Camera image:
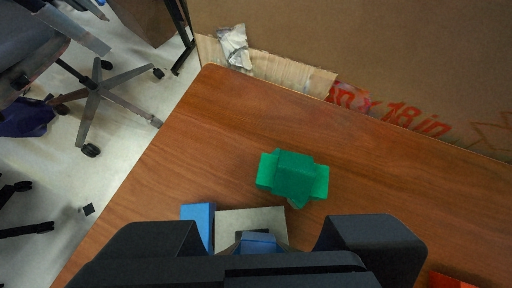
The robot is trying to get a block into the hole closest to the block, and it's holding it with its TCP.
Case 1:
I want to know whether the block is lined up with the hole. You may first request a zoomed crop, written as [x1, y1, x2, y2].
[220, 188, 320, 288]
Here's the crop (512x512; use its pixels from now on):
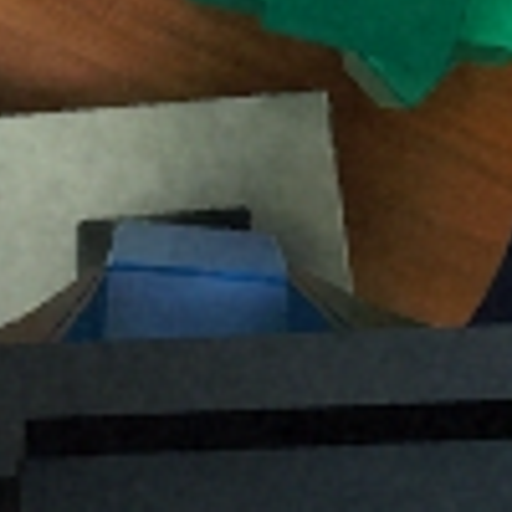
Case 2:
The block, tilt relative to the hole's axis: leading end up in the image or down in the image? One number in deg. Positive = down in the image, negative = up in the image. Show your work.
Leading end at (190, 313)
10 mm back along its center line: (191, 333)
If it were straight, that would be at (189, 327)
The difference has a component of 5.7 px down in the image
At about 6.95 px/mm, that's 5.7 / 6.95 = 0.8 mm
Its back end leans asin(0.8 / 10) = 5° that way, so its leading end points up in the image
Answer: -5
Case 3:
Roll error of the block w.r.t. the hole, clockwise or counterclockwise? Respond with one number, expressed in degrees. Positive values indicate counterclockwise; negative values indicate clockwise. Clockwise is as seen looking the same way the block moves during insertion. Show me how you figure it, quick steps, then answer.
Across its leading end, its midline runs from (109, 306) to (271, 320)
Matched to the hole, that would run from (109, 321) to (270, 306)
So it's rolled about 9° clockwise
Answer: -9
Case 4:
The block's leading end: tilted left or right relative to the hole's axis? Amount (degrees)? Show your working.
Leading end at (190, 313)
10 mm back along its center line: (191, 333)
If it were straight, that would be at (189, 327)
The difference has a component of 1.6 px right
At about 6.0 px/mm, that's 1.6 / 6.0 = 0.3 mm
Its back end leans asin(0.3 / 10) = 2° that way, so its leading end points left
Answer: 2° left
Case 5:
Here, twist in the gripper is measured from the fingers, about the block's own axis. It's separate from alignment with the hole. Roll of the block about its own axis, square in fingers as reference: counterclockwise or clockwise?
Clockwise
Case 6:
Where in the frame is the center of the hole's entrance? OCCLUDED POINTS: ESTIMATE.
(168, 313)
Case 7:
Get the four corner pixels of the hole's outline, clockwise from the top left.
(74, 220), (250, 205), (270, 413), (80, 429)
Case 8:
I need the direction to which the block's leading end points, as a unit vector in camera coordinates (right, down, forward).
[-0.01, 0.27, 0.96]
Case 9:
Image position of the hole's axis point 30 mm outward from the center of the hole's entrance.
(162, 360)
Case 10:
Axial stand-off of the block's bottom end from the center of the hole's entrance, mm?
Hard to tell when looking along the axis: probably 0 to 14 mm. A look from the side would settle it.
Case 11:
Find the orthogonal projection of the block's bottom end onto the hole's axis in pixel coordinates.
(168, 317)
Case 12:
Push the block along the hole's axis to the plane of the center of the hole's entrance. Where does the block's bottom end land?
(190, 310)
